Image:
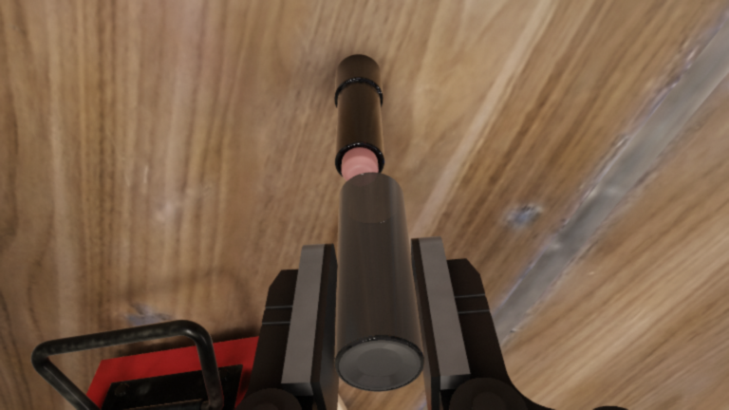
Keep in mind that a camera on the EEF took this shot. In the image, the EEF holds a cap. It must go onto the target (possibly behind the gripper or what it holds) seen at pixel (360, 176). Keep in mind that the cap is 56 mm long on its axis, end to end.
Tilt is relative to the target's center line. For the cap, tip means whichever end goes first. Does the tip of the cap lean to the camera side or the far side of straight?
It leans to the far side, by 3.5°.

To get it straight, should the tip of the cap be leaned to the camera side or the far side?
Lean it 3.5° to the camera side.

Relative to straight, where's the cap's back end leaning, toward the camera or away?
It's leaning toward the camera.

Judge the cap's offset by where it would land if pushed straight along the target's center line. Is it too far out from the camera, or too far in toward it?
Too far in toward the camera, 2 mm.

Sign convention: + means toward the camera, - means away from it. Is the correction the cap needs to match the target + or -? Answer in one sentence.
The correction is -.

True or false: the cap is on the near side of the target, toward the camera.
True

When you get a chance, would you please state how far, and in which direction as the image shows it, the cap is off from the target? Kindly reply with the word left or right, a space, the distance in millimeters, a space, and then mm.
right 3 mm

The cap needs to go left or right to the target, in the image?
Left
